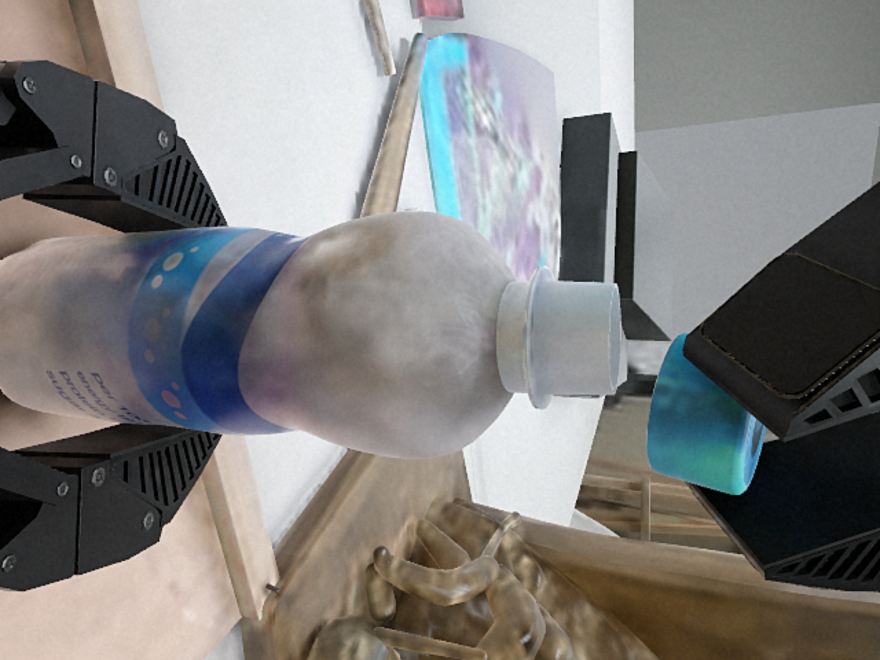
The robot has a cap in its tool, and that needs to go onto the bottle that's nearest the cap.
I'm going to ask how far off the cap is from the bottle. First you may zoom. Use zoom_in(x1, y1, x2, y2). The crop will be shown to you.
zoom_in(470, 210, 850, 590)
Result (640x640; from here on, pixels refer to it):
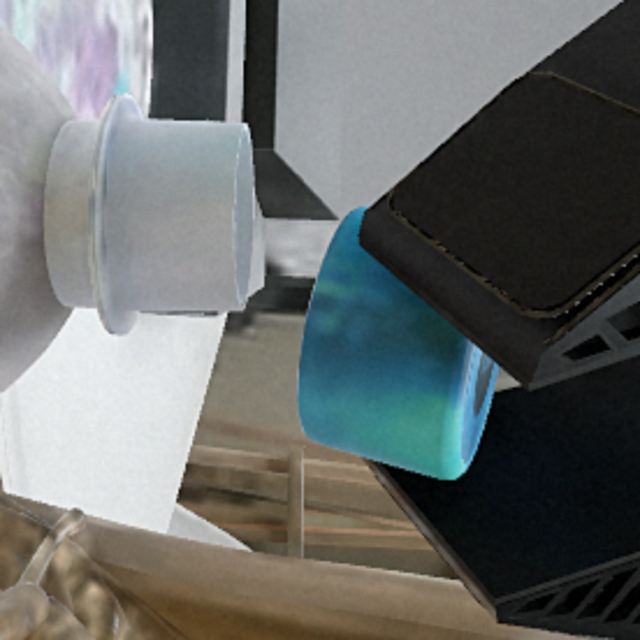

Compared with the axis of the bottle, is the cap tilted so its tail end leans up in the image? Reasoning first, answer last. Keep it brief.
Leading end at [338, 323]
10 mm back along its center line: [423, 343]
If it were straight, that would be at [425, 329]
The difference has a component of 12.9 px down in the image
At about 8.13 px/mm, that's 12.9 / 8.13 = 1.6 mm
Its tail end leans asin(1.6 / 10) = 9° that way, so its leading end points up in the image
Final answer: no

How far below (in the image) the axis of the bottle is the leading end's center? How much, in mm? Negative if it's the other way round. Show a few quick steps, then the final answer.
Leading end at [338, 323], bottle at [244, 217]
Gap along the axis ≈ 11.6 mm
Pushed straight on, it lands at [244, 317]
Its miss has a component of 99.9 px down in the image
Scale that way ≈ 7.51 px/mm
Offset = 99.9 / 7.51 = 13.3 mm
Final answer: 13.3

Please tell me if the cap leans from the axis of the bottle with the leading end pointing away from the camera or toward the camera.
away
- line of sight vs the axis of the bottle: 84 deg
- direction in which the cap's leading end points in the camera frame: [-0.78, -0.16, 0.61]
